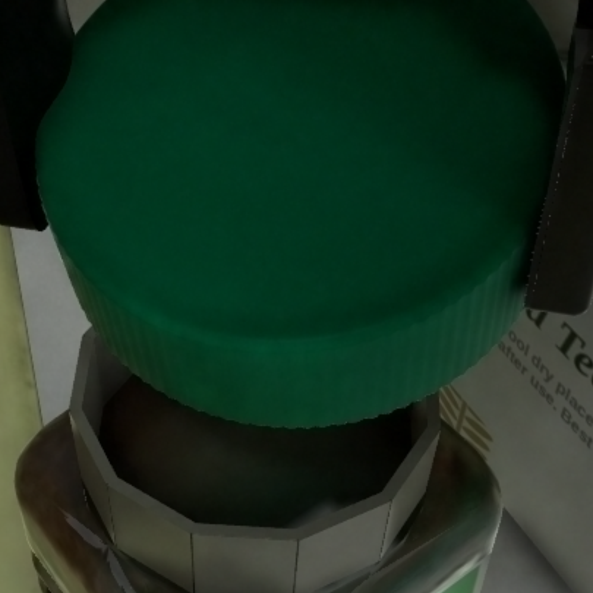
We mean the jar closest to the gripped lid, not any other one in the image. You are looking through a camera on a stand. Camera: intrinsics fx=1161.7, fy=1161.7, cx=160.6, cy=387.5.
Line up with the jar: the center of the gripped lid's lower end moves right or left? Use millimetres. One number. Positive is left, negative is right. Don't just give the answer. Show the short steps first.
Lower end at (300, 207), jar at (253, 381)
Gap along the axis ≈ 35.0 mm
Pushed straight on, it lands at (290, 365)
Its miss has a component of 35.6 px right
Scale that way ≈ 6.23 px/mm
Offset = 35.6 / 6.23 = 5.7 mm
=> 5.7
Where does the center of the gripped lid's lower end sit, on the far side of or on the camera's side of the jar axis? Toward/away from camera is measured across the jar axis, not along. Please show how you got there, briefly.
Lower end at (300, 207), jar at (253, 381)
Gap along the axis ≈ 35.0 mm
Pushed straight on, it lands at (290, 365)
Its miss has a component of 17.1 px away from the camera
Scale that way ≈ 4.86 px/mm
Offset = 17.1 / 4.86 = 3.5 mm
=> Far side
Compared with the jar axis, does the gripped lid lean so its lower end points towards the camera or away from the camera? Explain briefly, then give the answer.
Lower end at (300, 207)
20 mm back along its center line: (289, 116)
If it were straight, that would be at (308, 89)
The difference has a component of 23.5 px towards the camera
At about 5.19 px/mm, that's 23.5 / 5.19 = 4.5 mm
Its top leans asin(4.5 / 20) = 13° that way, so its lower end points away from the camera
=> Away
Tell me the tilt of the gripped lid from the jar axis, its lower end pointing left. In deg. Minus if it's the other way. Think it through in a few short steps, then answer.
Lower end at (300, 207)
20 mm back along its center line: (289, 116)
If it were straight, that would be at (308, 89)
The difference has a component of 17.5 px left
At about 8.14 px/mm, that's 17.5 / 8.14 = 2.1 mm
Its top leans asin(2.1 / 20) = 6° that way, so its lower end points right
=> -6
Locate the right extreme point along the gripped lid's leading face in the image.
(553, 200)
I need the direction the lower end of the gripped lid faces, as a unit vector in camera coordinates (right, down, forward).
[0.17, 0.42, 0.89]
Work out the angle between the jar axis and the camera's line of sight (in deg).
38
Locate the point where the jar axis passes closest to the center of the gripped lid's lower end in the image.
(258, 223)
